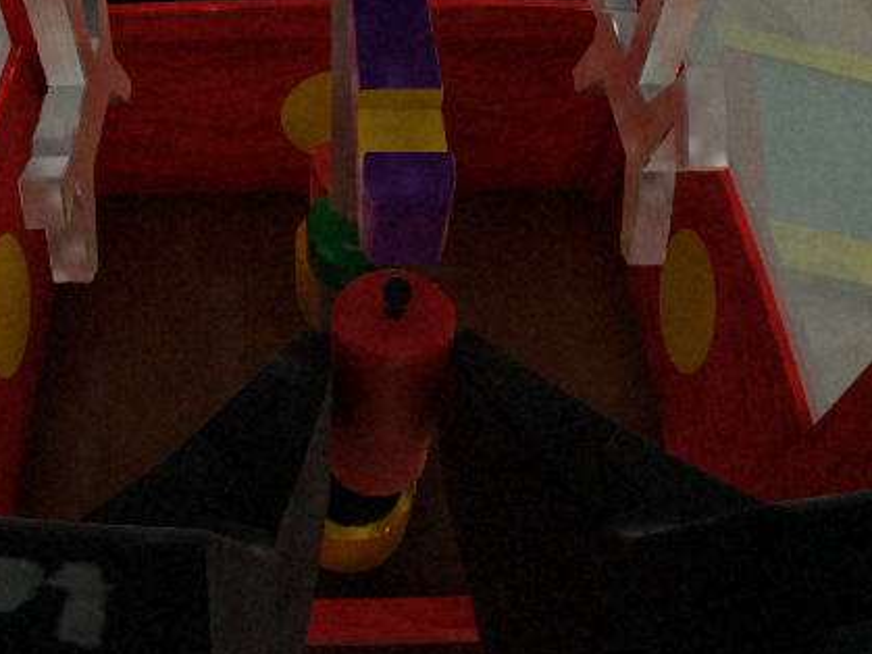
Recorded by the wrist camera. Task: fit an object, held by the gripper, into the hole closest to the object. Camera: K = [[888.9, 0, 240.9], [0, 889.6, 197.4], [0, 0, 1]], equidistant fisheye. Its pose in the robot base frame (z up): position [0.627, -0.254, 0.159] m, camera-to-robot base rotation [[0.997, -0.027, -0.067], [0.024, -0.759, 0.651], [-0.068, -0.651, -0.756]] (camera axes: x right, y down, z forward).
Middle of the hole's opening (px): [353, 480]
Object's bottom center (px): [375, 454]
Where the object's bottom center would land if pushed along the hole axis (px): [369, 497]
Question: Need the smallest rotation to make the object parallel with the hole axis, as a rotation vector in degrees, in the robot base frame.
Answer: [6, -1, 0]
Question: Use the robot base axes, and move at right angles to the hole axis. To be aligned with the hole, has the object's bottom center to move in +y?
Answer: Yes
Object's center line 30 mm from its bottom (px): [393, 323]
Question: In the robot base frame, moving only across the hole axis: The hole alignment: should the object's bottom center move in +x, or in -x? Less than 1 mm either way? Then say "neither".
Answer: -x
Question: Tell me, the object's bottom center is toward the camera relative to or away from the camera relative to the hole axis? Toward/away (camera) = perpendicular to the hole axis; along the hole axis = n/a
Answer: Toward
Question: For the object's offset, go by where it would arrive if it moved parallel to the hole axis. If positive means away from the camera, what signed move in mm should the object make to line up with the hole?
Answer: +3 mm
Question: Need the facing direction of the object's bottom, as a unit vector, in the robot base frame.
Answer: [-0.01, -0.10, -0.99]
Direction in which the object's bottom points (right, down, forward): [0.05, 0.72, 0.69]
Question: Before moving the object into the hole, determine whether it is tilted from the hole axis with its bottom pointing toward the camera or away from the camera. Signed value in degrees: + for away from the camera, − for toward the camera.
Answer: -6
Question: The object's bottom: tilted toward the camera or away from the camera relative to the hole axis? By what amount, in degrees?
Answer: Toward, 6°
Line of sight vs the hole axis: 23°
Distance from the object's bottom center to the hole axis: 4 mm
